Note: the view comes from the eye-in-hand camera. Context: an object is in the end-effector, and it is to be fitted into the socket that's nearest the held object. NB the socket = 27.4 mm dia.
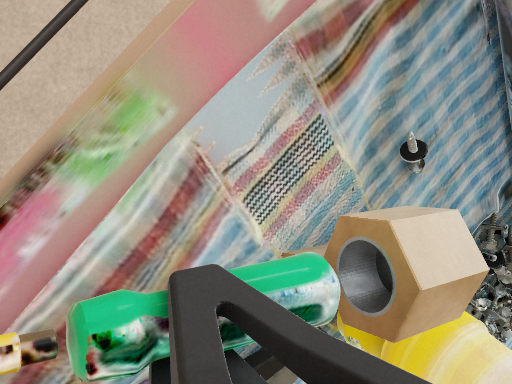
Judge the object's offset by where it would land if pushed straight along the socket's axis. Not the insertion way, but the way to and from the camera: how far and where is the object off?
7.6 mm too close to the camera
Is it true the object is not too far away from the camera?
Yes
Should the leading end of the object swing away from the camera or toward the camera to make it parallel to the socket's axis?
toward
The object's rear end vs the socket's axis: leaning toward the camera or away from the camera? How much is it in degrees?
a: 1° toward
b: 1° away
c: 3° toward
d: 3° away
c
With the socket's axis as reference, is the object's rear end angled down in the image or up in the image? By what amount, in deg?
up, 1°
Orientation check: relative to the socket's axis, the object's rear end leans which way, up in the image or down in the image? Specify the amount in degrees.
up, 1°
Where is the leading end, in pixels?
(324,285)
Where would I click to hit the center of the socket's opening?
(364,276)
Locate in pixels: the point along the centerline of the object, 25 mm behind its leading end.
(263,298)
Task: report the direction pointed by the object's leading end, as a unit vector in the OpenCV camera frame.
[0.81, -0.04, 0.58]
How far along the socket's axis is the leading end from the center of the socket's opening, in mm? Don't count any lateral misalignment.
25.8 mm
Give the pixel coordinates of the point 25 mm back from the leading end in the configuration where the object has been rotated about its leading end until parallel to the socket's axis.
(261,301)
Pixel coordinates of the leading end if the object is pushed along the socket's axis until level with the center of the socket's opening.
(378,271)
